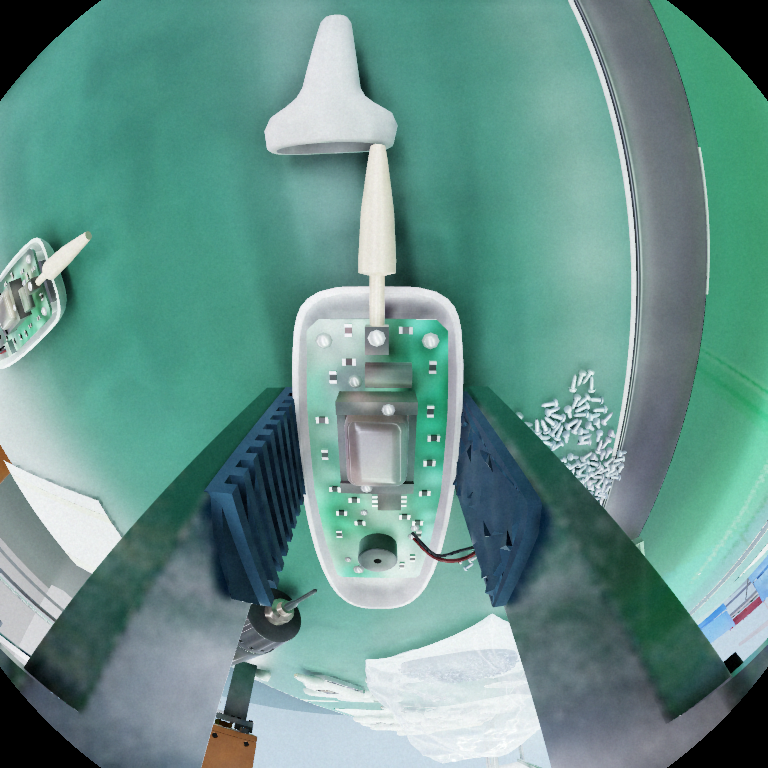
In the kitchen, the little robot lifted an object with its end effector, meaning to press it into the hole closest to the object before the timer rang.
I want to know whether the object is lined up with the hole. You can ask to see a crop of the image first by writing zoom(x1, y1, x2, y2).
zoom(180, 0, 560, 380)
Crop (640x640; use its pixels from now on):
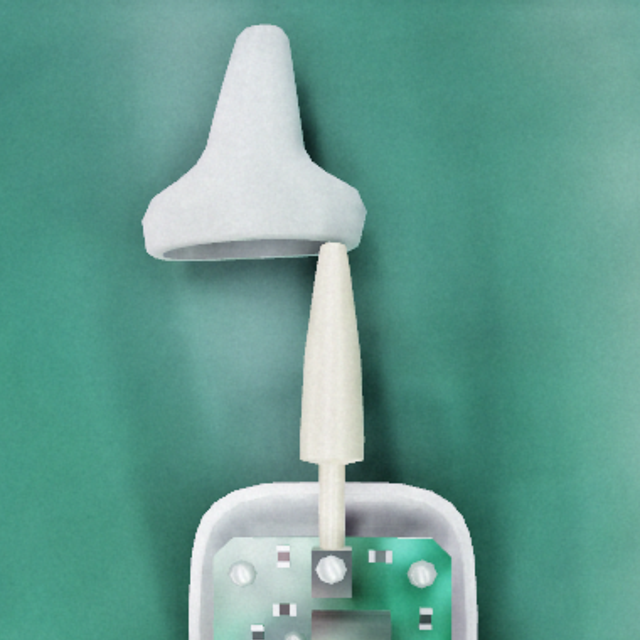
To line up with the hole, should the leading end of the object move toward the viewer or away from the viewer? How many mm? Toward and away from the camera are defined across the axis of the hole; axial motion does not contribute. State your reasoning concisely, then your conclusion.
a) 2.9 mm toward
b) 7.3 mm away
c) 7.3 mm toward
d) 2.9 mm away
Leading end at (333, 247), hole at (251, 248)
Gap along the axis ≈ 1.6 mm
Pushed straight in, it lands at (333, 234)
Its miss has a component of 15.1 px toward the viewer
Scale that way ≈ 2.07 px/mm
Offset = 15.1 / 2.07 = 7.3 mm
Final answer: b
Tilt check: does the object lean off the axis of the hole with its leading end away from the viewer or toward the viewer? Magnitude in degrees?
away, 9°
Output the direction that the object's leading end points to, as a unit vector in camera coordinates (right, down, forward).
[0.00, -0.95, -0.30]
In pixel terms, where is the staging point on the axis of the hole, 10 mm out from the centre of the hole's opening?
(249, 325)
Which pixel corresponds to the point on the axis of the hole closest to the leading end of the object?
(250, 260)
